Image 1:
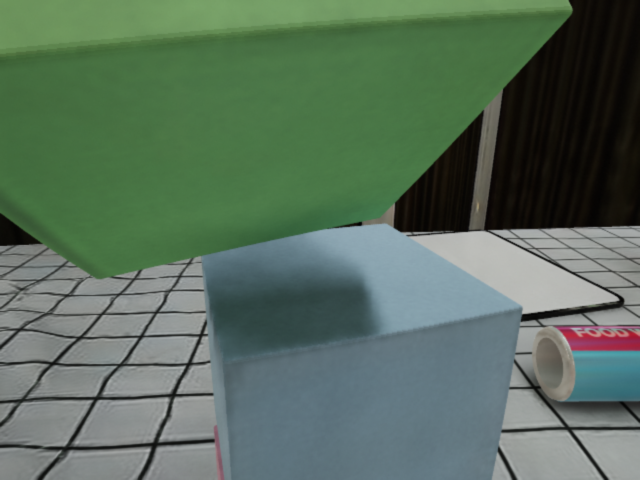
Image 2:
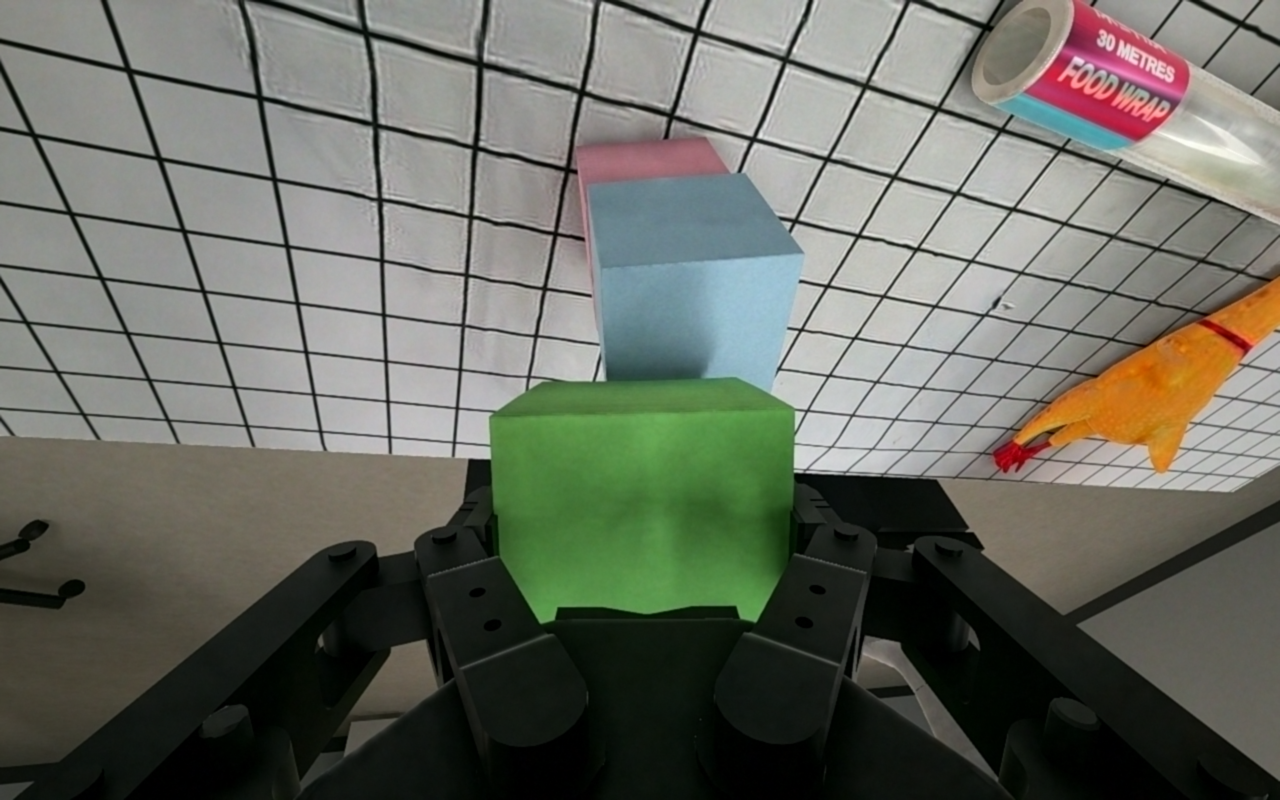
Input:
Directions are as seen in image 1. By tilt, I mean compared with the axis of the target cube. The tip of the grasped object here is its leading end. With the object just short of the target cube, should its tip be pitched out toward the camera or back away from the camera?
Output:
Back away from the camera
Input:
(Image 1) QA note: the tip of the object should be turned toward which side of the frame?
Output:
Left
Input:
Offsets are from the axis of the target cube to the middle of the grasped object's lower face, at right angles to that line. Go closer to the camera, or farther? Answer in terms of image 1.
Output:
Farther.
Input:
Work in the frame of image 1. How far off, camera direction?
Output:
38.8 mm too close to the camera.
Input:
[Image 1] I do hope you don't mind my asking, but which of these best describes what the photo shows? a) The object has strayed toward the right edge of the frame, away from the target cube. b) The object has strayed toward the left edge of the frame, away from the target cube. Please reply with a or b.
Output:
b
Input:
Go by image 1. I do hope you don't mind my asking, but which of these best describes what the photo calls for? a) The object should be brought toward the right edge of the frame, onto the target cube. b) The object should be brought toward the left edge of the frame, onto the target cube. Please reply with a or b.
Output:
a
